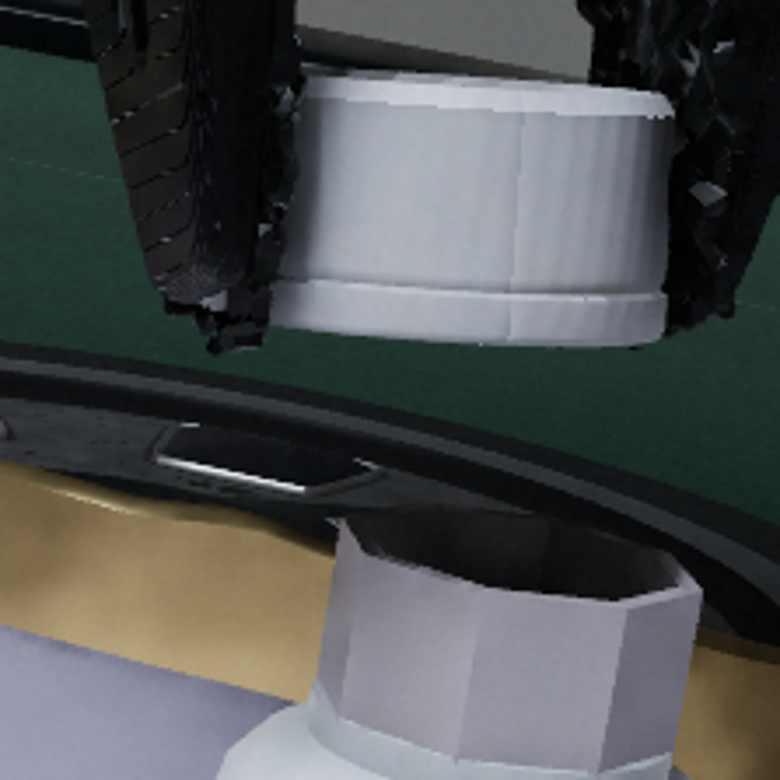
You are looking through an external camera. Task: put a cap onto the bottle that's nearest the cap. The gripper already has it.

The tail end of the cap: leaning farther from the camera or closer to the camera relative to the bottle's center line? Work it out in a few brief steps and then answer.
If it were straight, the cap would be seen about 79° from end-on
It's seen about 85° from end-on
Its tail end leans 85 - 79 = 6° farther from the camera, so its lower end points closer to the camera
Answer: farther
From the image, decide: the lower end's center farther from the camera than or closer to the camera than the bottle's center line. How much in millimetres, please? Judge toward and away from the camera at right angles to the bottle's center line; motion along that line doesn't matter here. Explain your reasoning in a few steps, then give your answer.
Lower end at (430, 322), bottle at (520, 553)
Gap along the axis ≈ 15.1 mm
Pushed straight on, it lands at (393, 548)
Its miss has a component of 16.4 px closer to the camera
Scale that way ≈ 3.62 px/mm
Offset = 16.4 / 3.62 = 4.5 mm
Answer: closer, 4.5 mm
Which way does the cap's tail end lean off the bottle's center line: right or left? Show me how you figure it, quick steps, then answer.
Lower end at (430, 322)
10 mm back along its center line: (442, 164)
If it were straight, that would be at (456, 167)
The difference has a component of 14.8 px left
At about 15.76 px/mm, that's 14.8 / 15.76 = 0.9 mm
Its tail end leans asin(0.9 / 10) = 5° that way, so its lower end points right
Answer: left
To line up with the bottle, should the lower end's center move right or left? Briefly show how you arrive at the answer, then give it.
Lower end at (430, 322), bottle at (520, 553)
Gap along the axis ≈ 15.1 mm
Pushed straight on, it lands at (393, 548)
Its miss has a component of 126.4 px left
Scale that way ≈ 15.26 px/mm
Offset = 126.4 / 15.26 = 8.3 mm
Answer: right
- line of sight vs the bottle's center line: 76 degrees
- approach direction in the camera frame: [-0.15, 0.94, 0.30]
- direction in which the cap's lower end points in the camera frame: [-0.06, 0.98, 0.19]
